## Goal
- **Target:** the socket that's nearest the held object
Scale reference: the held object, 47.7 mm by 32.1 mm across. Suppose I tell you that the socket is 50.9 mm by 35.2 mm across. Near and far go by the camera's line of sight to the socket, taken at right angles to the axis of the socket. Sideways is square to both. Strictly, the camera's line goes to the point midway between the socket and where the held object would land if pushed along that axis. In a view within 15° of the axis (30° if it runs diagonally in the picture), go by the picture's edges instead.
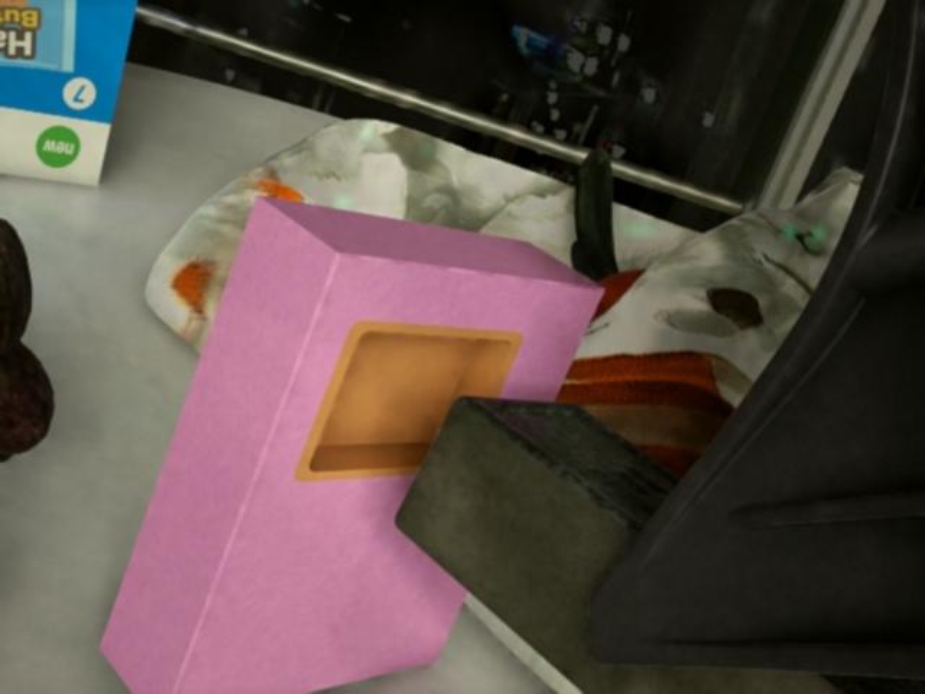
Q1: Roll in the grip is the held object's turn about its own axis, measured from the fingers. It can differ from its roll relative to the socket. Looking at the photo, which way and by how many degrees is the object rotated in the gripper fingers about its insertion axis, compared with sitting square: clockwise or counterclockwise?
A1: counterclockwise, 4°
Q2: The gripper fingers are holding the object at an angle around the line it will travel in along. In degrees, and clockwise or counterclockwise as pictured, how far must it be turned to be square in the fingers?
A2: 4 degrees, clockwise
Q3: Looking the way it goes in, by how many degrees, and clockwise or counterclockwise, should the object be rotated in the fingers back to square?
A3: It should be rotated 4° clockwise back to square.
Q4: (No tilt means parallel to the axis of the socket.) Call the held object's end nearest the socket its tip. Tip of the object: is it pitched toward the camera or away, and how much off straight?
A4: Toward, 4°
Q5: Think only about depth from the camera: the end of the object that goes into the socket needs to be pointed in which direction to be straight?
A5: Away from the camera
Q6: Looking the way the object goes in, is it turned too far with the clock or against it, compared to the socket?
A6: With it
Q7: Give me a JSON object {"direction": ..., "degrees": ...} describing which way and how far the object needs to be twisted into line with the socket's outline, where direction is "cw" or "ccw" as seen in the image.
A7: {"direction": "ccw", "degrees": 5}
